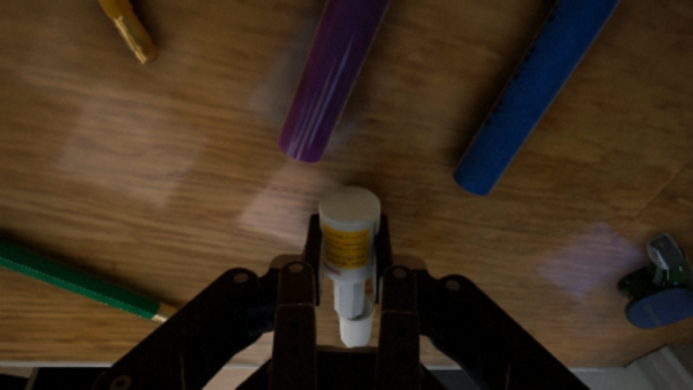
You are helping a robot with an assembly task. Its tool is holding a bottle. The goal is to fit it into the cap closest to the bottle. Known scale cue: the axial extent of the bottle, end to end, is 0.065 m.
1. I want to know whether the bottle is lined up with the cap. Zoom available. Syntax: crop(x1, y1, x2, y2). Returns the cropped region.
crop(240, 190, 420, 370)
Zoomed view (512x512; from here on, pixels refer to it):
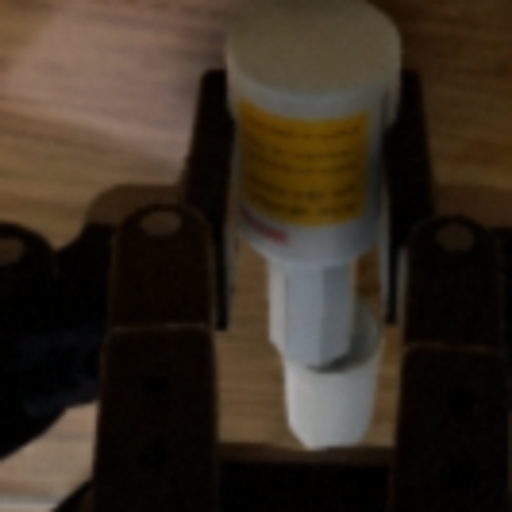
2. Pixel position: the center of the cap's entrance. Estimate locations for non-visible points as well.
[331, 327]
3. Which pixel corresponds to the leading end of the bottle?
[312, 332]
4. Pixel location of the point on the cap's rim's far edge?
[331, 290]
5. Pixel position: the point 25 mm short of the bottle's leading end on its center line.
[312, 231]
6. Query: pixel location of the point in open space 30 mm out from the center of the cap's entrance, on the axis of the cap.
[334, 222]
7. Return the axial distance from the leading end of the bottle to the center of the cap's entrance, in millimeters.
8.5
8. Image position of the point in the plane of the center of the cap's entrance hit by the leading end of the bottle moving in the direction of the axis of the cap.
[312, 360]
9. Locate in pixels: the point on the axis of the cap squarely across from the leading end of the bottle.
[332, 299]
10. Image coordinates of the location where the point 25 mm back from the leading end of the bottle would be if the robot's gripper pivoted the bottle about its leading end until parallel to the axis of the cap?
[312, 242]
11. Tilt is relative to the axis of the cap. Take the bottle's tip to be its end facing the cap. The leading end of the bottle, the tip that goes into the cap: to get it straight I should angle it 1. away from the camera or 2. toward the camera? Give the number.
1
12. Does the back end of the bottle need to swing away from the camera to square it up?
No
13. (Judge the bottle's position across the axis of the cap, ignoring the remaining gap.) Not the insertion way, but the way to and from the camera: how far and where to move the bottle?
7.0 mm farther from the camera
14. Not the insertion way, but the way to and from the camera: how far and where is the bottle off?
7.0 mm too close to the camera
